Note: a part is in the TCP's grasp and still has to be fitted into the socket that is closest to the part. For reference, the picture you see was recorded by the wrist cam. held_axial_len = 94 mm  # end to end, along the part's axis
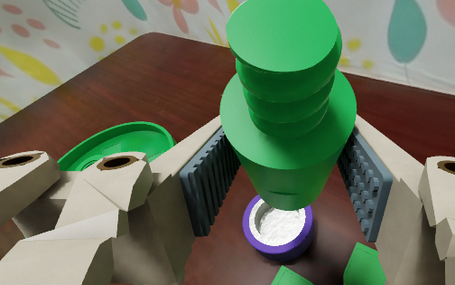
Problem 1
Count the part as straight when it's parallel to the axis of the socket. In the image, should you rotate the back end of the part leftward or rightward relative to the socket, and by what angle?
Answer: Leftward, 2°
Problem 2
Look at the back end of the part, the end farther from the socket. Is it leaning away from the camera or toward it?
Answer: Toward it
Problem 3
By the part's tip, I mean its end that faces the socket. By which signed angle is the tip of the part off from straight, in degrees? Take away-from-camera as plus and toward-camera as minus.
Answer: +18°
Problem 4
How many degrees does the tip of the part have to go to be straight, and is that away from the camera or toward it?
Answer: 18°, toward the camera
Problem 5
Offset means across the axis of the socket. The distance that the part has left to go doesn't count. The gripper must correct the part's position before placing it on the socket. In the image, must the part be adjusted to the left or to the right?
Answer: To the left
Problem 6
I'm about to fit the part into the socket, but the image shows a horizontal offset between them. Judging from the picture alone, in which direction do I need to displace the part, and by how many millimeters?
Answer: Left, 19.2 mm.
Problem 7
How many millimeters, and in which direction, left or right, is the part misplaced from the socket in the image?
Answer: 19.2 mm, right
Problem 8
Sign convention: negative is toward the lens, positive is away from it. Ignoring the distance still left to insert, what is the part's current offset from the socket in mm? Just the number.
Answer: -21.7
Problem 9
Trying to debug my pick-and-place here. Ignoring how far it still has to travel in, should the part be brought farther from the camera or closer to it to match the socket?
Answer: Farther
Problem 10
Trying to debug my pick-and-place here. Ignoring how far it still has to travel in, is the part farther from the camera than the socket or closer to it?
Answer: Closer
